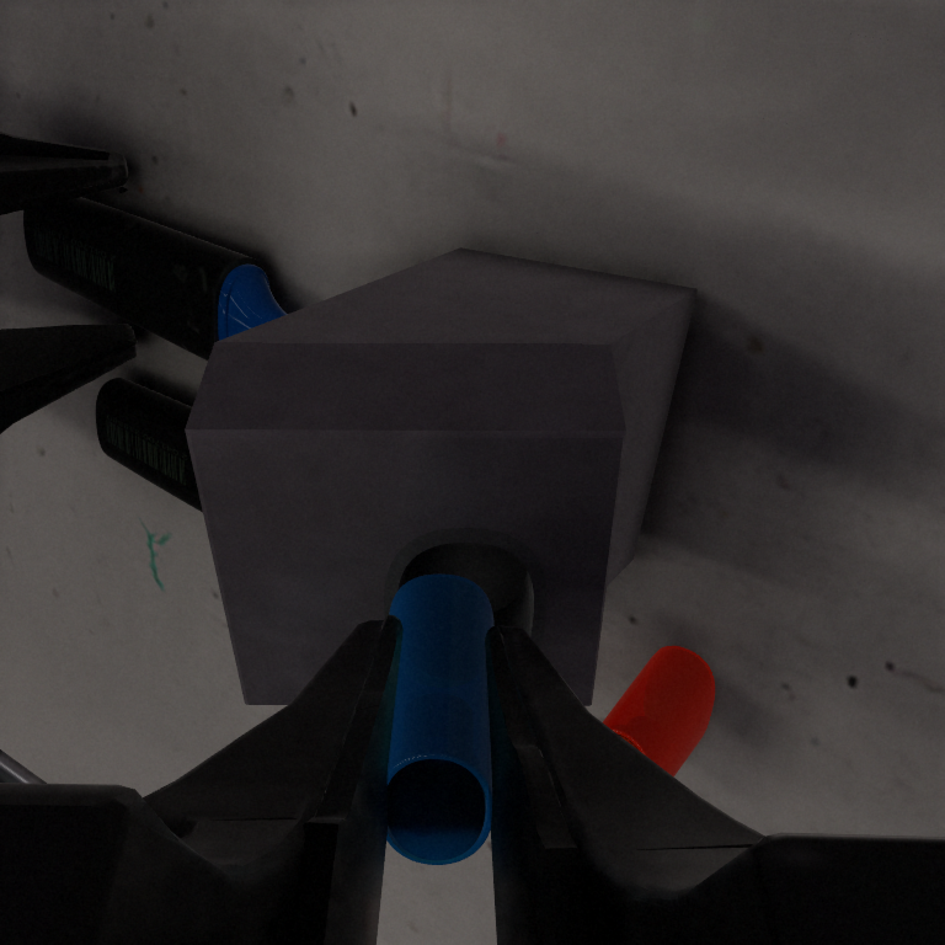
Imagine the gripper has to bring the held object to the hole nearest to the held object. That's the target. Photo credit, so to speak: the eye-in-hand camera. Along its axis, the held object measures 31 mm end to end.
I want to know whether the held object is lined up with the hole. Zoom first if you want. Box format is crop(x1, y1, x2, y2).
crop(180, 425, 700, 945)
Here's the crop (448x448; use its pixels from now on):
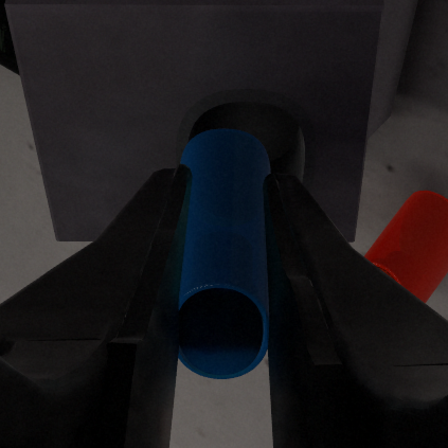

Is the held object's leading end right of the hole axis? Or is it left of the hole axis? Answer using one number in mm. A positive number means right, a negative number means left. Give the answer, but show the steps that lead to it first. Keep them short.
Leading end at [225, 181], hole at [245, 164]
Gap along the axis ≈ 7.6 mm
Pushed straight in, it lands at [226, 149]
Its miss has a component of 19.9 px left
Scale that way ≈ 5.36 px/mm
Offset = 19.9 / 5.36 = 3.7 mm
Answer: -3.7

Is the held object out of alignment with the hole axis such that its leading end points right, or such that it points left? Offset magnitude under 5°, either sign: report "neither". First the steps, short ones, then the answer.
Leading end at [225, 181]
30 mm back along its center line: [220, 330]
If it were straight, that would be at [221, 331]
The difference has a component of 0.9 px left
At about 6.54 px/mm, that's 0.9 / 6.54 = 0.1 mm
Its back end leans asin(0.1 / 30) = 0° that way
Answer: neither

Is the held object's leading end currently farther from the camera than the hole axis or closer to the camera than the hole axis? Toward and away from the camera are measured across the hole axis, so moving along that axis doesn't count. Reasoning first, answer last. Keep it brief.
Leading end at [225, 181], hole at [245, 164]
Gap along the axis ≈ 7.6 mm
Pushed straight in, it lands at [226, 149]
Its miss has a component of 14.6 px closer to the camera
Scale that way ≈ 3.64 px/mm
Offset = 14.6 / 3.64 = 4.0 mm
Answer: Closer

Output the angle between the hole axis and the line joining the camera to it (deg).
48

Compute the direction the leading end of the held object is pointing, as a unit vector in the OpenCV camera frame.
[0.00, -0.64, 0.77]
